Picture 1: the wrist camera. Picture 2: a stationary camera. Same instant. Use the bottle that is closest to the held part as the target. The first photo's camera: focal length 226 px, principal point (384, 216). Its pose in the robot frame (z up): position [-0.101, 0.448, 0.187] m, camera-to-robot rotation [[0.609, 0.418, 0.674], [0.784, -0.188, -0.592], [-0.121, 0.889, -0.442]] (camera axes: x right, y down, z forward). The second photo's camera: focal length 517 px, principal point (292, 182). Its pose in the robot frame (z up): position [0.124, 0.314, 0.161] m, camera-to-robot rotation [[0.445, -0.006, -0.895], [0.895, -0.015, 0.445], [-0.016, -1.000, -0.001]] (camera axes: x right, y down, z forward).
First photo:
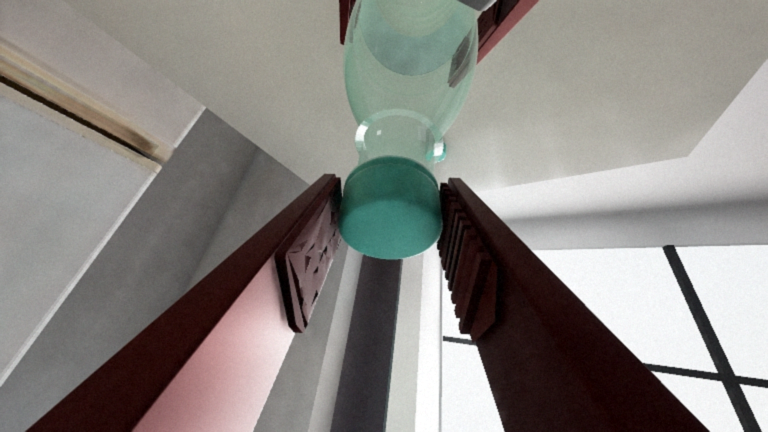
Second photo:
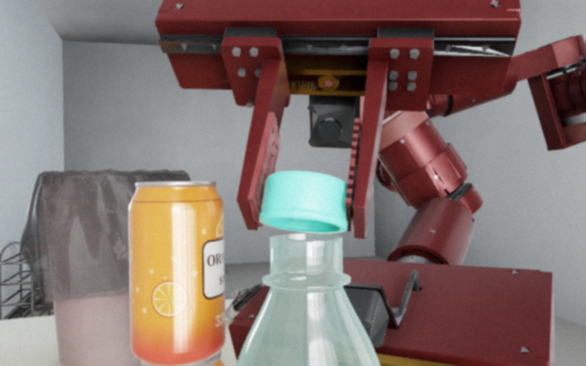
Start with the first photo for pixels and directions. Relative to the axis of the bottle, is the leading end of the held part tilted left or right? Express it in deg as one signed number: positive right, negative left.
-3
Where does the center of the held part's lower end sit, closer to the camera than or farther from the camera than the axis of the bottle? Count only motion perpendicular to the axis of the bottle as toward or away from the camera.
farther
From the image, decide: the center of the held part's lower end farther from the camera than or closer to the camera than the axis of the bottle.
farther
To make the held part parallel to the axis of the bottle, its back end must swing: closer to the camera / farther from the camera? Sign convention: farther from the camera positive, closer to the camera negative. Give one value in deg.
15
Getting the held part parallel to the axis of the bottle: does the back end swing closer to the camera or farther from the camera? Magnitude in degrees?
15 degrees farther
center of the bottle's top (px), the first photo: (398, 149)
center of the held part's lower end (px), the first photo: (390, 195)
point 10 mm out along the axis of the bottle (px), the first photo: (395, 170)
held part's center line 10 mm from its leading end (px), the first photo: (390, 216)
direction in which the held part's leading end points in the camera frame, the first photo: [0.05, -0.75, 0.66]
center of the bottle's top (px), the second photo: (306, 276)
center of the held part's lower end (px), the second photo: (302, 225)
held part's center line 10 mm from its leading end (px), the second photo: (305, 199)
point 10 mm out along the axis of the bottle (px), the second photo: (306, 250)
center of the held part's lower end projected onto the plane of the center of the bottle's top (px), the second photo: (303, 277)
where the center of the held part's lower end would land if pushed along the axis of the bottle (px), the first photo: (396, 153)
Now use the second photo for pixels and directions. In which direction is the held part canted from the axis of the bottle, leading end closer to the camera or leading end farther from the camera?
closer
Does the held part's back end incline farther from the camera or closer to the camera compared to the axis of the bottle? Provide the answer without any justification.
farther
